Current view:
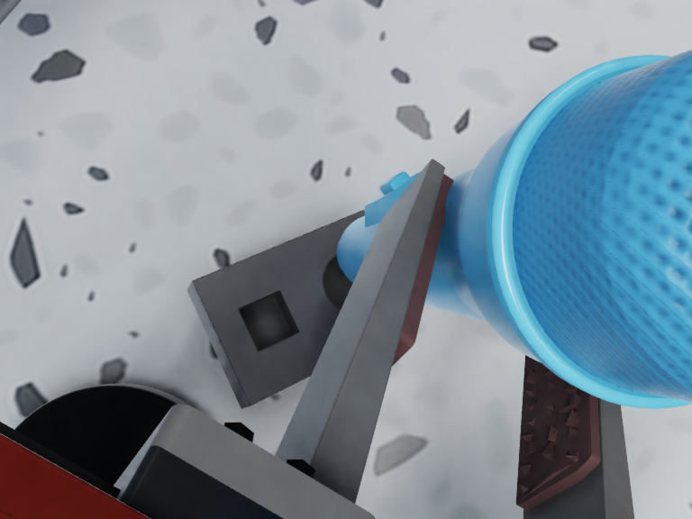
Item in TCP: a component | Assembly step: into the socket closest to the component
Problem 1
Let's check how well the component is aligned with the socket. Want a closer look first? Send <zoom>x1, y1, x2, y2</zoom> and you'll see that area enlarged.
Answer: <zoom>240, 140, 460, 360</zoom>
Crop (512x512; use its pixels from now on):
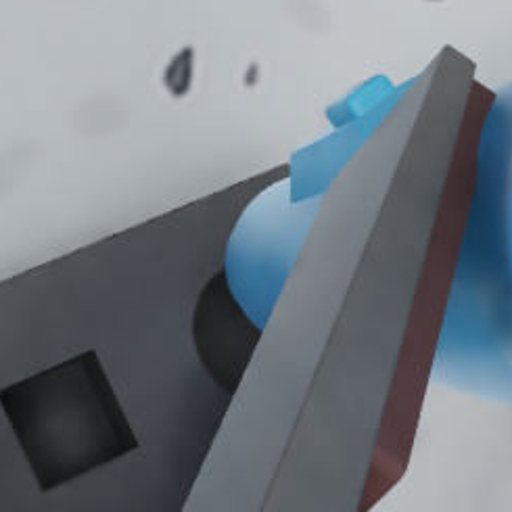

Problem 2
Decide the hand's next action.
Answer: Swing the component's tail end 6 degrees right and 13 degrees up in the image, pivoting on its leading end. Shift the component 2.8 mm left and 11.2 mm down in the image. Then guide it straight in.

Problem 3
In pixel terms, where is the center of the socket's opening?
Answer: [263, 330]

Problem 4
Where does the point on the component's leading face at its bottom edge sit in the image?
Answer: [283, 328]

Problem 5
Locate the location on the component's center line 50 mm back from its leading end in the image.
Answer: [357, 257]

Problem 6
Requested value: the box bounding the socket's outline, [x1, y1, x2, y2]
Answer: [193, 259, 332, 402]

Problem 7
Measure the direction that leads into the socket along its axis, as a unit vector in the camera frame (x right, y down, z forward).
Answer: [-0.30, 0.24, 0.92]

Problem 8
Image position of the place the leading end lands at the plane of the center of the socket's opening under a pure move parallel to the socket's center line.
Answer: [278, 270]
